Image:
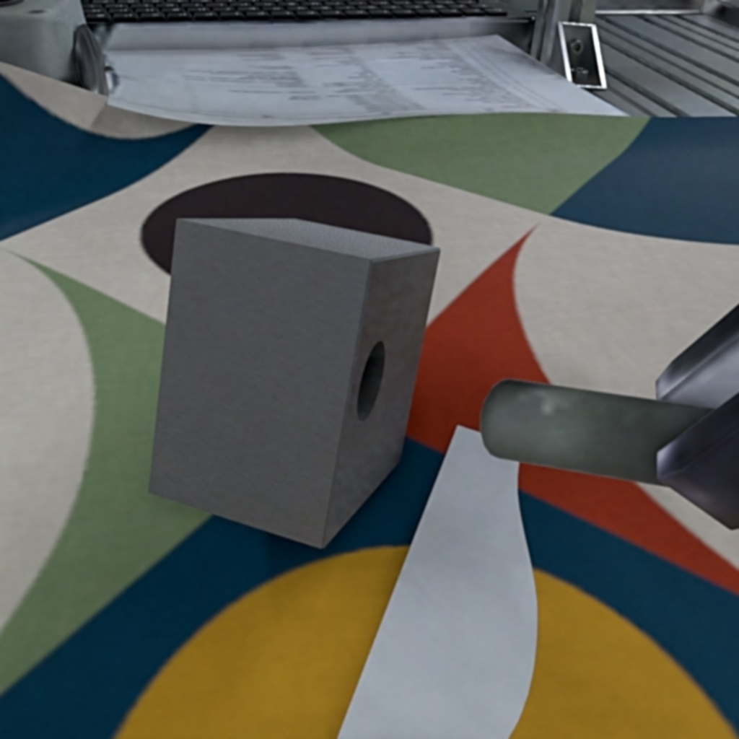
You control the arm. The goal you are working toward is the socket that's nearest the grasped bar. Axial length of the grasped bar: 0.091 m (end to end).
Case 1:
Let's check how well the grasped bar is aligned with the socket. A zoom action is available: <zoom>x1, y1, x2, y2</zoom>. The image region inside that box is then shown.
<zoom>250, 260, 700, 710</zoom>
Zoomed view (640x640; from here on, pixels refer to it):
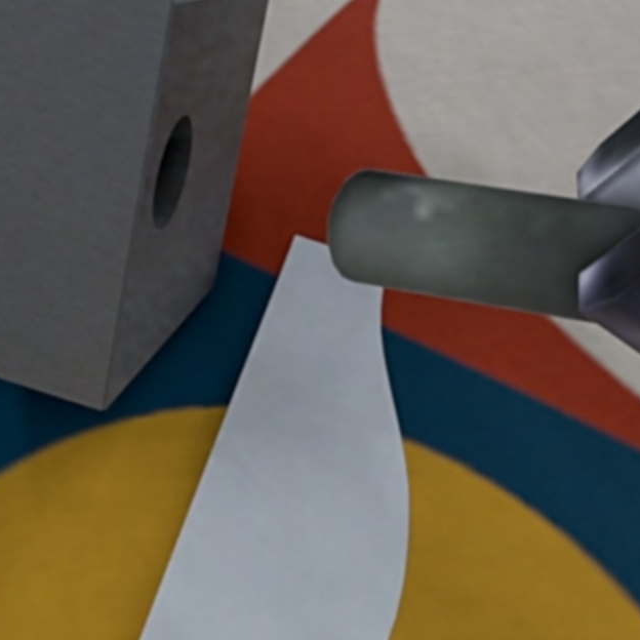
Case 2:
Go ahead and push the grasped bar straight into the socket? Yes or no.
No. Tilt the grasped bar's back end 5.4° toward the bottom of the picture, pivoting on its leading end. Shift the grasped bar 1.1 mm toward the top of the picture and 2.6 mm nearer to the camera. Then push it straight in.
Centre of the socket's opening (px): (173, 172)
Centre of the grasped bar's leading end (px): (328, 220)
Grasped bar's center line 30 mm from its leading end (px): (552, 255)
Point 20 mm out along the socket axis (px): (308, 207)
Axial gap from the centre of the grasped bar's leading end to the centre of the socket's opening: 22.9 mm
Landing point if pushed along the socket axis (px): (175, 181)
